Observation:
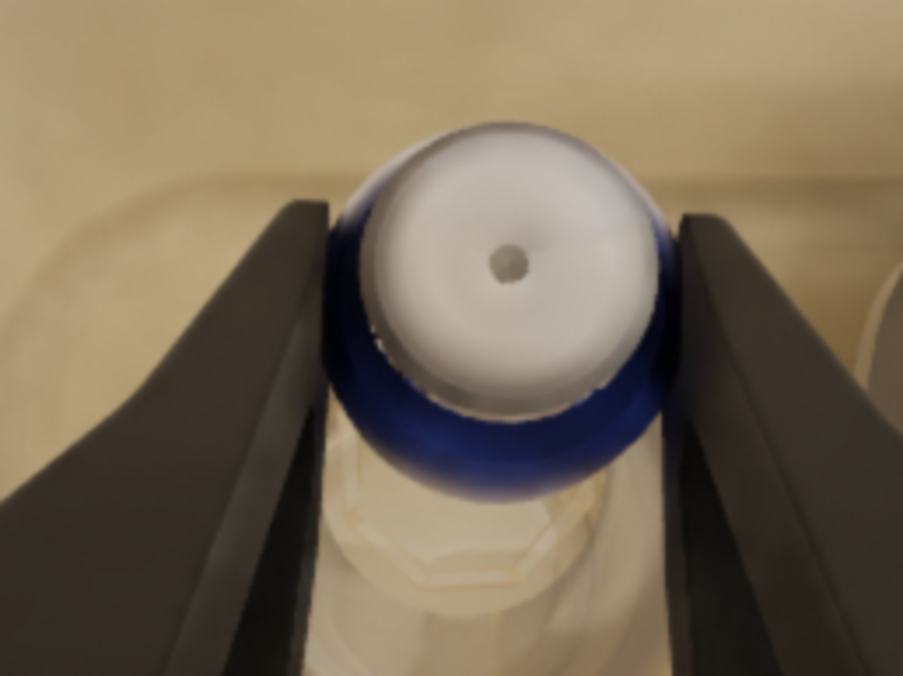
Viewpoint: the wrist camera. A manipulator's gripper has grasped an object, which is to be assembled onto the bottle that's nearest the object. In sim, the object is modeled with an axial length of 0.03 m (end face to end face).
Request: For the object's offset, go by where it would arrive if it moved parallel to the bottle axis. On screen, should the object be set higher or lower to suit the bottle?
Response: lower
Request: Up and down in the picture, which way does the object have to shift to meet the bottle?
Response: Down
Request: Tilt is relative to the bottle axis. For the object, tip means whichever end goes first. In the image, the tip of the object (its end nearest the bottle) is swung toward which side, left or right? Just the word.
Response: right
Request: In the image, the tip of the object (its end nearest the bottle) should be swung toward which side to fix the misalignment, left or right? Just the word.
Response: left
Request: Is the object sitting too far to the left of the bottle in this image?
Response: No
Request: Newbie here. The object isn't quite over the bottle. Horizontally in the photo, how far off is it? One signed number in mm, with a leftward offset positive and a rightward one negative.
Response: -2.3 mm
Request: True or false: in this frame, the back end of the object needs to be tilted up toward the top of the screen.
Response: True
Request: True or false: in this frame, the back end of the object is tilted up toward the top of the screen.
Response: False
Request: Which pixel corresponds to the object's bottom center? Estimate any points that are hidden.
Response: (496, 331)
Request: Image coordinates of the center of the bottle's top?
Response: (465, 456)
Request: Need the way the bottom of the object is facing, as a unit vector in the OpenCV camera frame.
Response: [0.05, 0.18, 0.98]
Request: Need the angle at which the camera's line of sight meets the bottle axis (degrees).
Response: 6
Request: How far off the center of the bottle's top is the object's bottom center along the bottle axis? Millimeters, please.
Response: Can't tell exactly when looking along the axis: roughly 0 to 9 mm. A look from the side would help.
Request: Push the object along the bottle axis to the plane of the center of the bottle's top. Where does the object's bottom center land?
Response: (493, 340)
